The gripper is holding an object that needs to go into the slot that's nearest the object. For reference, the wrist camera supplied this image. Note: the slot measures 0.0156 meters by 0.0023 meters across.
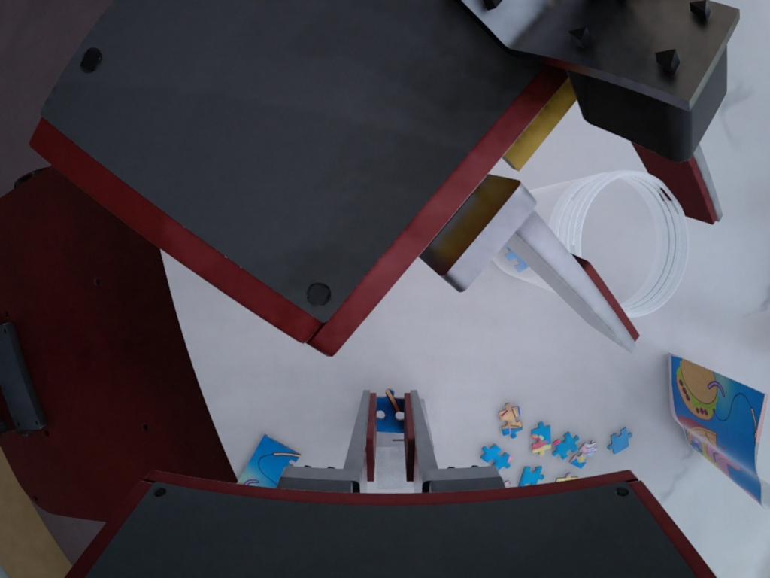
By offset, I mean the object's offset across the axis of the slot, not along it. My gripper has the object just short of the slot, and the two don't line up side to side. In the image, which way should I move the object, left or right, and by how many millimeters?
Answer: Right, 8.8 mm
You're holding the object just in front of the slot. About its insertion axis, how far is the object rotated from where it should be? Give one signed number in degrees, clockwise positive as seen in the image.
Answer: +8°
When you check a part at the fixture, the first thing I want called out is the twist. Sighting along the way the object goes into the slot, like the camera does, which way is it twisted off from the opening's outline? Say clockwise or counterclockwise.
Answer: clockwise
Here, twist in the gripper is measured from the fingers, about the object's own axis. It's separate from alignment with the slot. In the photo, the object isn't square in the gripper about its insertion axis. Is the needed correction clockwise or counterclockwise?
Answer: Counterclockwise
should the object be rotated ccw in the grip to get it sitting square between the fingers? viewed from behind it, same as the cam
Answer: yes
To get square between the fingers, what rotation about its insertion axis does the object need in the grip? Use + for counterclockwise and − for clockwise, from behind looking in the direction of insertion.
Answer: 7°
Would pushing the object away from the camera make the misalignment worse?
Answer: No
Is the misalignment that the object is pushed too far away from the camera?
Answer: No
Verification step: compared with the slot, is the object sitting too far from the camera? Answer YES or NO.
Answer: NO
